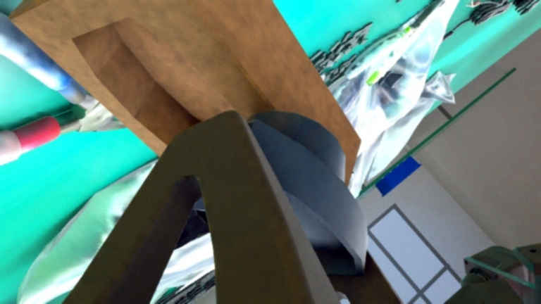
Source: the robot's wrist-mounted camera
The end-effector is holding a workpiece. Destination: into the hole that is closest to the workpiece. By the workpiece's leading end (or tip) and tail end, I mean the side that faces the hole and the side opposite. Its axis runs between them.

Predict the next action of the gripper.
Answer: Swing the workpiece's tail end 7° to the left, pivoting on its leading end. Shift the workpiece 30 mm to the left and 14 mm further from the camera. Then push it straight in.
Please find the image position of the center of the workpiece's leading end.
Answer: (294, 142)
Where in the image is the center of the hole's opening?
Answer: (176, 110)
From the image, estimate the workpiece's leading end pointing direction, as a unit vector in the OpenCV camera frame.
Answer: [0.21, -0.83, 0.51]
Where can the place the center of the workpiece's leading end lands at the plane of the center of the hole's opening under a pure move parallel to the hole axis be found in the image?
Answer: (297, 134)
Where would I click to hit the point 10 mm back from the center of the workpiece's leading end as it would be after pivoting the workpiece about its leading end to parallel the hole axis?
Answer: (280, 177)
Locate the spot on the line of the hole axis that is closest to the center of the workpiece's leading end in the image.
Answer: (172, 117)
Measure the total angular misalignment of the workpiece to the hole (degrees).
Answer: 7°
